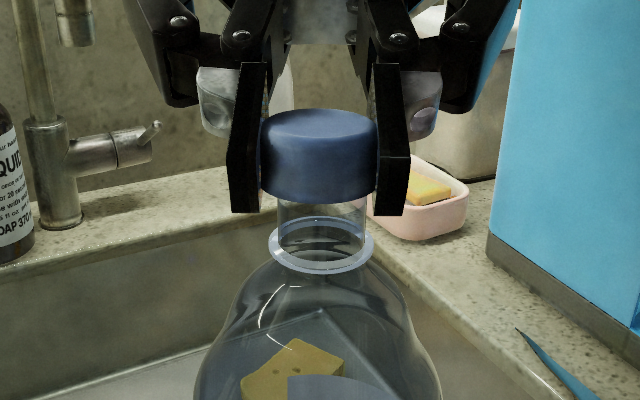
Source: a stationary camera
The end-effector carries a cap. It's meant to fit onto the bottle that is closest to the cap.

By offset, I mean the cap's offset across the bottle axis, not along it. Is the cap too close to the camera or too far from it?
Too close
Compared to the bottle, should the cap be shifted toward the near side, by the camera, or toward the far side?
Toward the far side, 3 mm.
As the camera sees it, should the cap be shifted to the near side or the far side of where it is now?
the far side
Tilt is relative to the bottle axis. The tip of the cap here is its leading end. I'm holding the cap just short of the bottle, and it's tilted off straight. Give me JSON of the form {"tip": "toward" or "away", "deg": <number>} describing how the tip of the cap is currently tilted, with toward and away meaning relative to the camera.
{"tip": "toward", "deg": 4}
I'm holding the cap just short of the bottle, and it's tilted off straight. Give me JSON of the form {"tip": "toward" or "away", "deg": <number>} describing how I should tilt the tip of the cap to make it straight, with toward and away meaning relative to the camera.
{"tip": "away", "deg": 4}
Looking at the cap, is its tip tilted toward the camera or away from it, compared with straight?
toward
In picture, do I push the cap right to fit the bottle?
Yes
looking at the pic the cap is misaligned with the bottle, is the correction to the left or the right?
to the right
